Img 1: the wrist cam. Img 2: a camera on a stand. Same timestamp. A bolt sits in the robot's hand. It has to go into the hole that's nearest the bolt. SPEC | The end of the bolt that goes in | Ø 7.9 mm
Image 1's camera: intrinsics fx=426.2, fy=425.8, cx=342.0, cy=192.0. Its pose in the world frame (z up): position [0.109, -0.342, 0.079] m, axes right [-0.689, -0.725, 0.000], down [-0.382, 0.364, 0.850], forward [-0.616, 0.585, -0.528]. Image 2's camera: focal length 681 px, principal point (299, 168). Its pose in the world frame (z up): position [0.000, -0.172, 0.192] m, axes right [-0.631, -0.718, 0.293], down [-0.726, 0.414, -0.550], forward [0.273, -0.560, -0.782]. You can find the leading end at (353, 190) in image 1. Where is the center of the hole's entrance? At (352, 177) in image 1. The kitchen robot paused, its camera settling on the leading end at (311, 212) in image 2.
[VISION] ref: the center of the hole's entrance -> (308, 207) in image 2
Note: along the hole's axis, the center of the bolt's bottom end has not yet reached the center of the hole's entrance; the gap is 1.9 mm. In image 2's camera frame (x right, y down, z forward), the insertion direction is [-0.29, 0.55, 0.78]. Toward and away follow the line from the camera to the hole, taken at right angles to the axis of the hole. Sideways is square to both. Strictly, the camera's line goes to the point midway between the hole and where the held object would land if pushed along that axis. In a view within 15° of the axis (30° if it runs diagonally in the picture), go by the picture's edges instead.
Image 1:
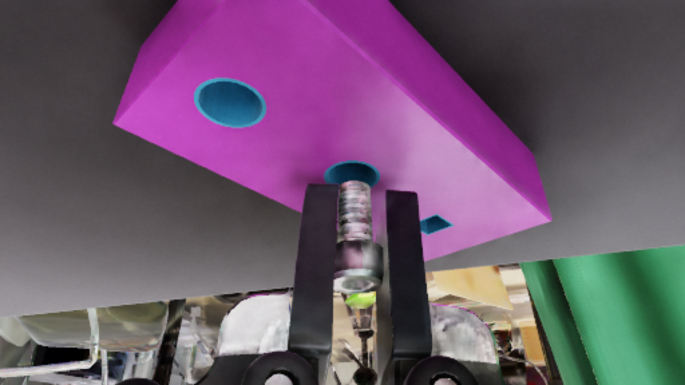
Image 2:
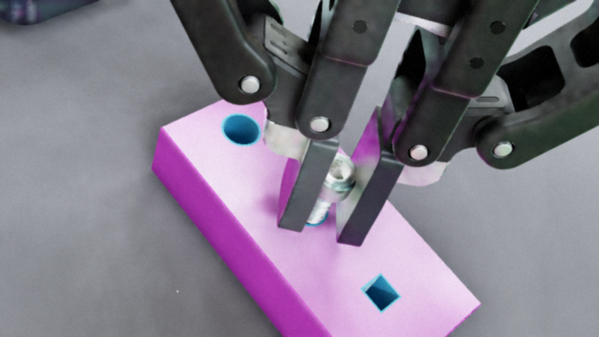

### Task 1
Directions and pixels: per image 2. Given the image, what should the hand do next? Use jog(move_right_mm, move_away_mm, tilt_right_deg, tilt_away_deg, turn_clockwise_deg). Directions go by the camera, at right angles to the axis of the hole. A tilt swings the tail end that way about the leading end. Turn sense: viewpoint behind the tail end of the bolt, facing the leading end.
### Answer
jog(-1.5, 2.2, -1, -1, 0)
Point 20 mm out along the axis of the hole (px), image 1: (353, 256)
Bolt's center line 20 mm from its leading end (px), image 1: (356, 269)
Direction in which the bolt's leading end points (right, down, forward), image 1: [-0.01, -0.85, 0.53]
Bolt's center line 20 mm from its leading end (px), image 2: (333, 176)
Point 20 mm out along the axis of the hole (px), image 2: (329, 171)
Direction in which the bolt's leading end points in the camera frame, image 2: [-0.31, 0.55, 0.78]
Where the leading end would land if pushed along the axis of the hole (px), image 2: (309, 215)
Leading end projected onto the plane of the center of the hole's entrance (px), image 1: (353, 183)
